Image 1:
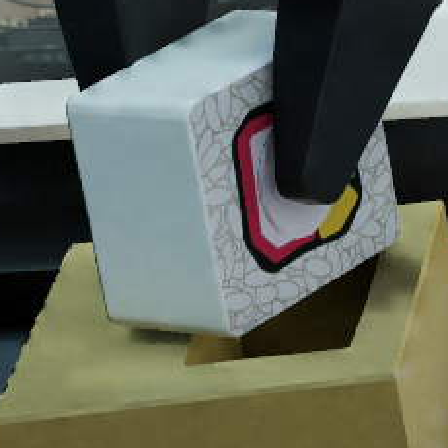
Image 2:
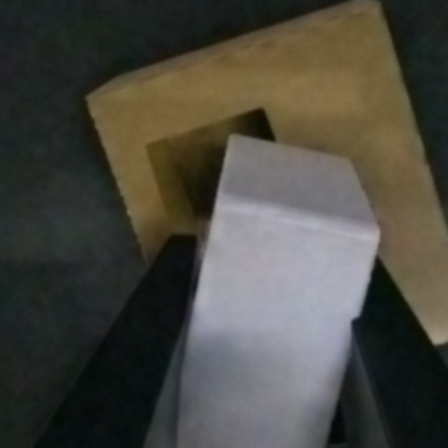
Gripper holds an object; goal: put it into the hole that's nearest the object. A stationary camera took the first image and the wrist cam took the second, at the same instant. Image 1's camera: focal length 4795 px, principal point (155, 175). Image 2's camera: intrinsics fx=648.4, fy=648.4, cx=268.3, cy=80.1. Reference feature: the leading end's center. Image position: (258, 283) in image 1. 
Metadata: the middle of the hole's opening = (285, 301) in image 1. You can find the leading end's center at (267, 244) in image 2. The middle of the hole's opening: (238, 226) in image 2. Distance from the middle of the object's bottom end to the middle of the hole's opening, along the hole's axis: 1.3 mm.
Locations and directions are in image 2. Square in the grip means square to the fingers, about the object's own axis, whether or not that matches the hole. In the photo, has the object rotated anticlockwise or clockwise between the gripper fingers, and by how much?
It has rotated 12° clockwise between the fingers.
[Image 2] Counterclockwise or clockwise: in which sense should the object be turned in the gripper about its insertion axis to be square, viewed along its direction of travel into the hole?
Counterclockwise
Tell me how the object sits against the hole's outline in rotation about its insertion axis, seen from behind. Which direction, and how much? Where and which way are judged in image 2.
Clockwise, 30 degrees
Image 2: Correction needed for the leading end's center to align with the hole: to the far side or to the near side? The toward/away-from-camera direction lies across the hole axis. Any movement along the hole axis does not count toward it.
near side
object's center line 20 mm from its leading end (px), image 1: (229, 136)
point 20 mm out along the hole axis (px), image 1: (257, 154)
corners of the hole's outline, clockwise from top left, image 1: (221, 259), (385, 239), (353, 347), (179, 367)
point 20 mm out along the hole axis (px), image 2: (231, 281)
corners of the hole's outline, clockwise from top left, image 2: (141, 145), (265, 105), (331, 305), (212, 340)
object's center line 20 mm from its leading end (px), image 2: (267, 305)
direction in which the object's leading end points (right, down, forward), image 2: [-0.01, -0.17, 0.99]
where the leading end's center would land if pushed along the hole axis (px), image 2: (267, 241)
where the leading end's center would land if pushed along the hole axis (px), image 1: (259, 293)
